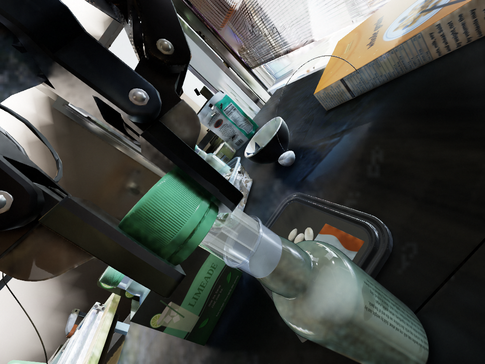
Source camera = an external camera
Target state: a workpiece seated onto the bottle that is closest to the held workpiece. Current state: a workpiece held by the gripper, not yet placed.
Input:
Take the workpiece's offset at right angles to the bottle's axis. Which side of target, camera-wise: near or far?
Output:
Near.
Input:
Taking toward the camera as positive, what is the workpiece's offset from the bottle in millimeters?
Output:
8 mm
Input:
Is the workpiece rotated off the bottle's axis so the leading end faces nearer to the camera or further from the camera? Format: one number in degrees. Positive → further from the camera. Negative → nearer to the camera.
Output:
-5
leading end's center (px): x=195, y=233
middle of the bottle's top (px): x=215, y=222
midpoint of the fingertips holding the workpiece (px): x=202, y=239
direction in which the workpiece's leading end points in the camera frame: [0.71, 0.65, 0.25]
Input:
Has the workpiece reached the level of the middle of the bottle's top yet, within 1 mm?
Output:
no
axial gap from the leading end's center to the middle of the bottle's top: 7 mm
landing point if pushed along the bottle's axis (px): x=211, y=243
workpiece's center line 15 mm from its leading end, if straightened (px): x=158, y=211
